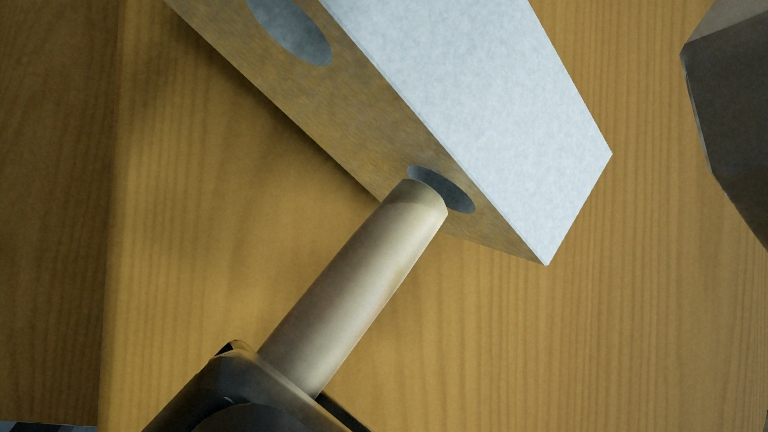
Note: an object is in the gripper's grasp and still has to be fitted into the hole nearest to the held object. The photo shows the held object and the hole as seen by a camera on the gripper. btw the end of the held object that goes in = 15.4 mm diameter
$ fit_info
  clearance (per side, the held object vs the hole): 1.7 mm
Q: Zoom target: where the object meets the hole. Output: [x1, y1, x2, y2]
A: [190, 70, 520, 400]
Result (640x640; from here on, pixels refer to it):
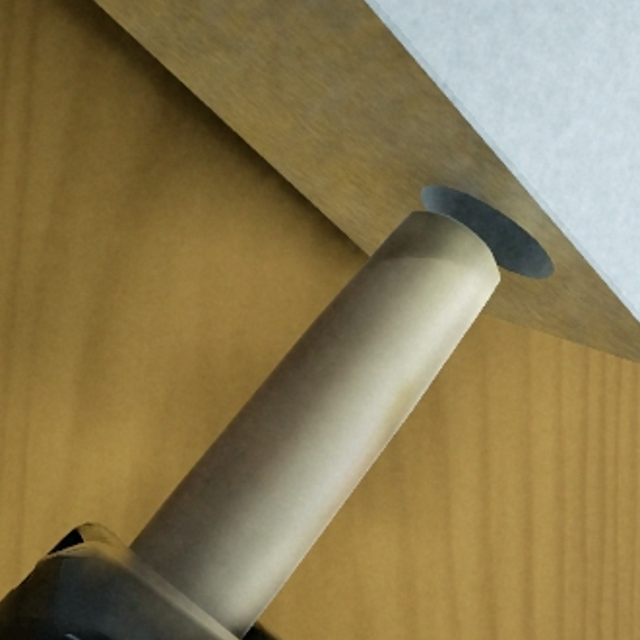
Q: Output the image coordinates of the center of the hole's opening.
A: [485, 233]
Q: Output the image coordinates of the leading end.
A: [463, 235]
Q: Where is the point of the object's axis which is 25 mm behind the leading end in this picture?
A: [335, 399]
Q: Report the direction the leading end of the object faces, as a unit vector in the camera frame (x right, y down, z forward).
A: [0.61, -0.76, 0.21]
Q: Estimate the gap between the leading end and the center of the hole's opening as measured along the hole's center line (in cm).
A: 0.2 cm
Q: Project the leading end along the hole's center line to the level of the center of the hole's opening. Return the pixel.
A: [471, 223]
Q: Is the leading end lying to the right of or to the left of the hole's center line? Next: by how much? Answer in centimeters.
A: left, 0.2 cm
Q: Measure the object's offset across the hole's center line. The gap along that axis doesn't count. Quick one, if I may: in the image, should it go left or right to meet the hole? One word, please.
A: right
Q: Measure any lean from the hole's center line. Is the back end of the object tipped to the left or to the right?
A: left
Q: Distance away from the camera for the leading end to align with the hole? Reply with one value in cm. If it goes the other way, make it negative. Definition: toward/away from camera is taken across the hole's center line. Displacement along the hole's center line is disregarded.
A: 0.0
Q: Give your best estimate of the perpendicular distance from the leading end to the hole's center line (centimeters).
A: 0.2 cm
